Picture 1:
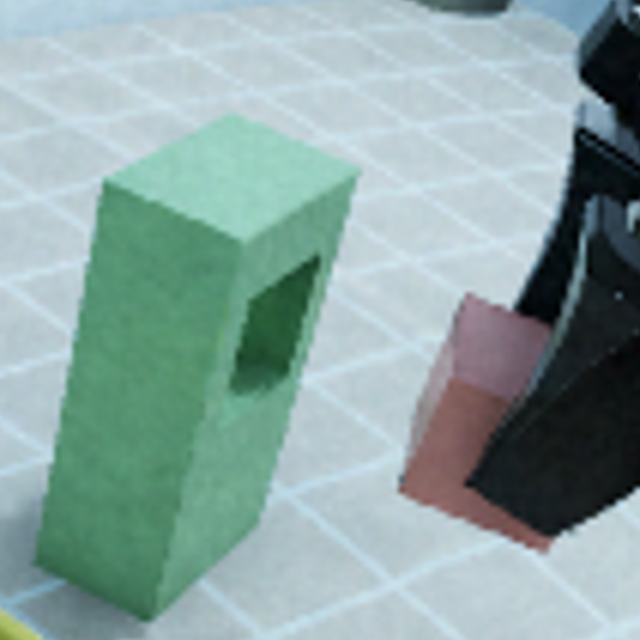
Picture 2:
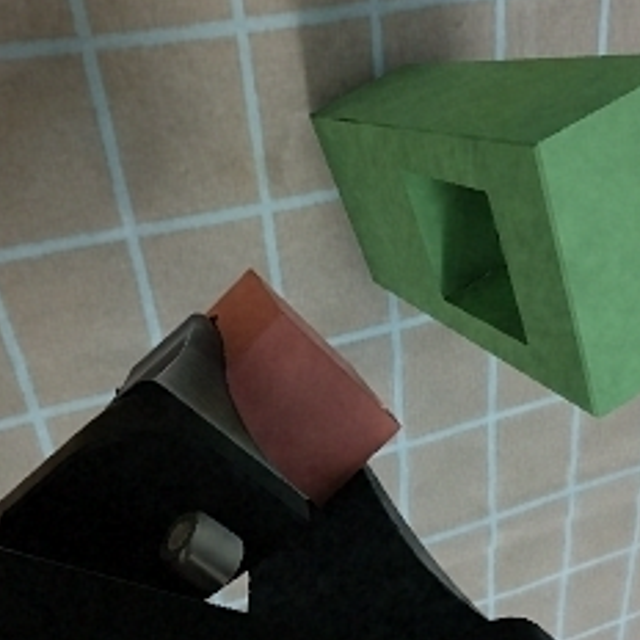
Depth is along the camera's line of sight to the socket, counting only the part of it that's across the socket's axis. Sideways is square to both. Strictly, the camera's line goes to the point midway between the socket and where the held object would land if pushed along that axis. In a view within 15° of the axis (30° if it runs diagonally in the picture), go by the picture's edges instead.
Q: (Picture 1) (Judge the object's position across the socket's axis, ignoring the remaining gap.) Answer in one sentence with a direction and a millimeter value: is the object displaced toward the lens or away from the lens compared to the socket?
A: It is displaced 6.6 mm toward the lens.
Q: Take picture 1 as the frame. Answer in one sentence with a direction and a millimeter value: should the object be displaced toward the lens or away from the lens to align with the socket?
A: It should be displaced 6.6 mm away from the lens.
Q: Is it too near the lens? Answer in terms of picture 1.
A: Yes
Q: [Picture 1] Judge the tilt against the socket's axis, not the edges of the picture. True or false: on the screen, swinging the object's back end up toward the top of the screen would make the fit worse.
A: True
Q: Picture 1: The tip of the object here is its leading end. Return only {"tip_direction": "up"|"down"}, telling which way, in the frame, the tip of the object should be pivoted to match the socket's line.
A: {"tip_direction": "up"}
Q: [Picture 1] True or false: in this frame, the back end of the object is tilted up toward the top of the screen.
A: True
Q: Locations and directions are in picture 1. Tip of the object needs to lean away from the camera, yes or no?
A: Yes
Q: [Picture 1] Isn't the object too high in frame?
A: Yes
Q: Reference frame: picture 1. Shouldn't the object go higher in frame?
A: No
